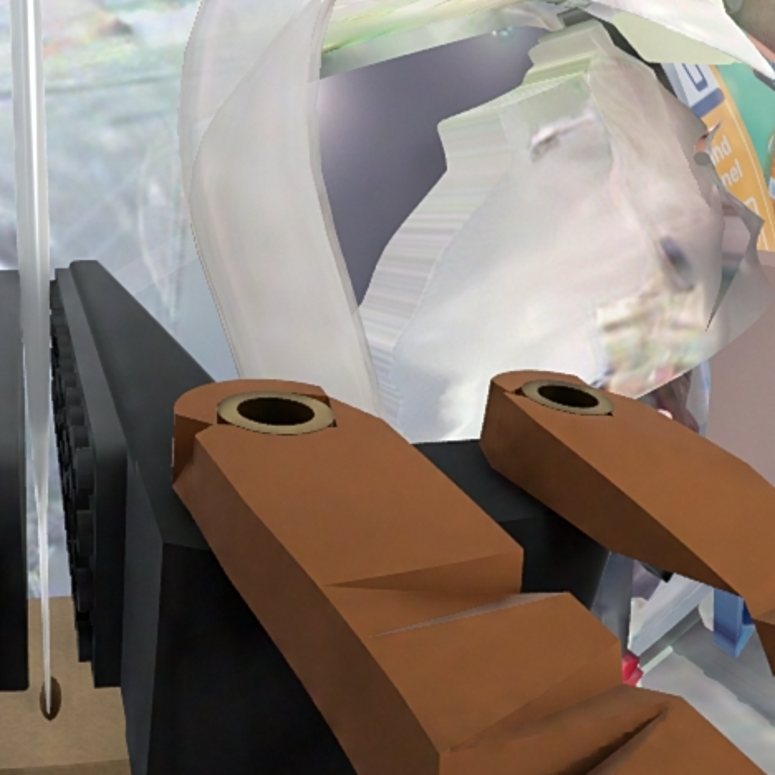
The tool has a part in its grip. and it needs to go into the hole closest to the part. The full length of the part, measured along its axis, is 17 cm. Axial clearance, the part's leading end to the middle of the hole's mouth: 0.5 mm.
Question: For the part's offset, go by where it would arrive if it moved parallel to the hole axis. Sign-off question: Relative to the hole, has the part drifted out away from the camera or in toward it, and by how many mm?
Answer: In toward the camera, 2.9 mm
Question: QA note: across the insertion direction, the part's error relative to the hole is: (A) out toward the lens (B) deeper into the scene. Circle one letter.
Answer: A
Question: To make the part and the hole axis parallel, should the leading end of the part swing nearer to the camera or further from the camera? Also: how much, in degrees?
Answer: further, 18 deg
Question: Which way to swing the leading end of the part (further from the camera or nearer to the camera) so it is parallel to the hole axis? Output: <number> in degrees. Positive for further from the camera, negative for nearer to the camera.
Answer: +18
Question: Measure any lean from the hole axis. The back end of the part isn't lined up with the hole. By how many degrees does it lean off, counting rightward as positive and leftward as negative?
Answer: +2°
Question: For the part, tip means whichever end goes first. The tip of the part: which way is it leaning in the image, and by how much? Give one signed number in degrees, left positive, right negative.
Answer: 2°
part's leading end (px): [48, 709]
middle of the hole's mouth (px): [50, 698]
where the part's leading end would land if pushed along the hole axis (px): [48, 711]
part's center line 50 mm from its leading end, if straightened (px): [29, 419]
